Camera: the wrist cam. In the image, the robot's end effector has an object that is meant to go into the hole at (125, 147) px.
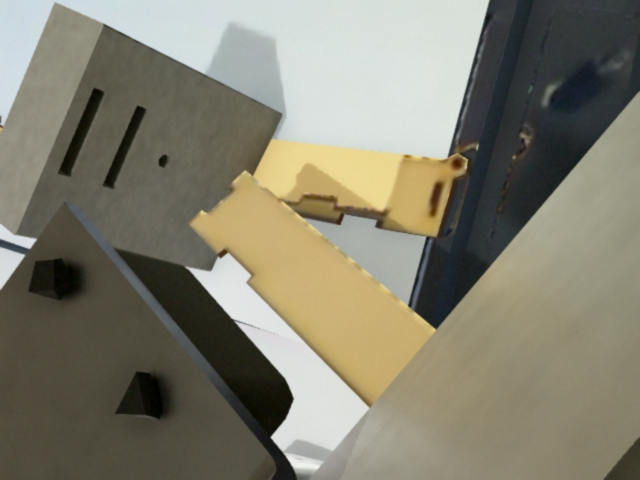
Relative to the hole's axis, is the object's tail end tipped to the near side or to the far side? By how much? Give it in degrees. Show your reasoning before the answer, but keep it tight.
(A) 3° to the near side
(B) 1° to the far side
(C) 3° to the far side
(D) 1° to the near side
If it were straight, the object would be seen about 47° from end-on
It's seen about 44° from end-on
Its tail end leans 47 - 44 = 3° to the near side, so its leading end points to the far side
=> A

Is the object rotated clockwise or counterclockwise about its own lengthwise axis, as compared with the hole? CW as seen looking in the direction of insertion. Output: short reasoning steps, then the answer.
Across its leading end, its midline runs from (189,224) to (246,171)
Matched to the hole, that would run from (199,230) to (237,164)
So it's rolled about 23° clockwise
=> clockwise

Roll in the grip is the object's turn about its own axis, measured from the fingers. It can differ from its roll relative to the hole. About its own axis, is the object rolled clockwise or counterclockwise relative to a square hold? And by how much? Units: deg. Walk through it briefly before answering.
Across its leading end, its midline runs from (189,224) to (246,171)
Square in the fingers, that would run from (196,229) to (240,166)
So it's rolled about 17° clockwise
=> 17° clockwise

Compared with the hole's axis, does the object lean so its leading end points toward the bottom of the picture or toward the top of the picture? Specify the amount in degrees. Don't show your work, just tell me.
9° up

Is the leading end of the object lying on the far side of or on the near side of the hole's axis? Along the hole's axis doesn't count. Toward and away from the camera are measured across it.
far side

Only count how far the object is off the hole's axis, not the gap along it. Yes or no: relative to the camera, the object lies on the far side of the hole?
Yes
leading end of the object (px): (218,198)
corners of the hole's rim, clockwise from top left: (137,105), (148,110), (114,189), (102,186)
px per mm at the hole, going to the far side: 2.5
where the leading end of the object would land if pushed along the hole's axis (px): (166,168)
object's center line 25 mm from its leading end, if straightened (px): (271,229)
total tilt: 10°
